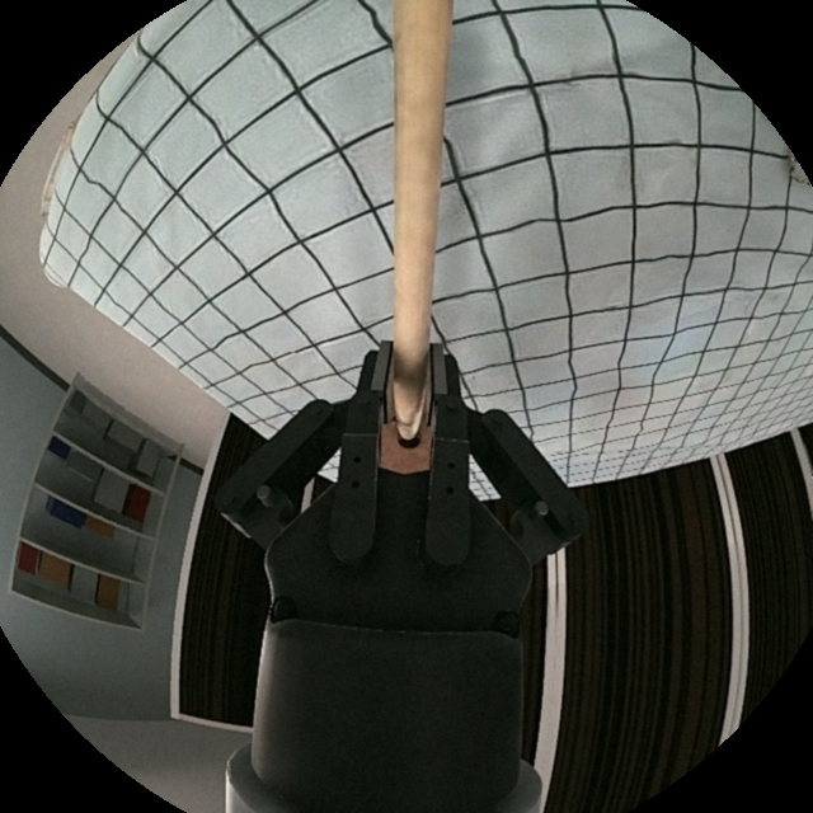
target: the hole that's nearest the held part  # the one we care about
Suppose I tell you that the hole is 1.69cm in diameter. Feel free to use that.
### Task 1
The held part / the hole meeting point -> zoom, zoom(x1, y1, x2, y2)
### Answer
zoom(340, 330, 470, 460)
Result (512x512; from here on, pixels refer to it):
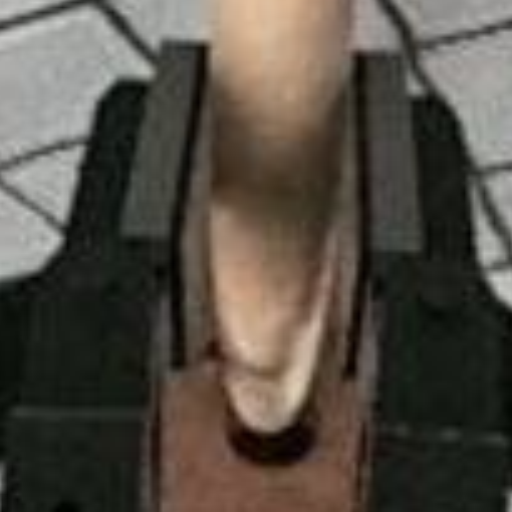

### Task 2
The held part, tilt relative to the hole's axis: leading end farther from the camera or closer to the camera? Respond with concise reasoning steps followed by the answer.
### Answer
If it were straight, the held part would be seen about 28° from end-on
It's seen about 32° from end-on
Its rear end leans 32 - 28 = 4° farther from the camera, so its leading end points closer to the camera
Answer: closer

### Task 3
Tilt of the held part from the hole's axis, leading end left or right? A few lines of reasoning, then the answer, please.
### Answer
Leading end at (267, 405)
50 mm back along its center line: (275, 215)
If it were straight, that would be at (264, 235)
The difference has a component of 11.0 px right
At about 7.26 px/mm, that's 11.0 / 7.26 = 1.5 mm
Its rear end leans asin(1.5 / 50) = 2° that way, so its leading end points left
Answer: left

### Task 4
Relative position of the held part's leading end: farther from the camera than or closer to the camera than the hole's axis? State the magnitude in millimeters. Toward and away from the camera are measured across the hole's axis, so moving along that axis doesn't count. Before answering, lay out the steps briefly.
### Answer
Leading end at (267, 405), hole at (271, 423)
Gap along the axis ≈ 2.4 mm
Pushed straight in, it lands at (267, 412)
Its miss has a component of 12.0 px farther from the camera
Scale that way ≈ 5.17 px/mm
Offset = 12.0 / 5.17 = 2.3 mm
Answer: farther, 2.3 mm
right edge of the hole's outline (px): (321, 423)
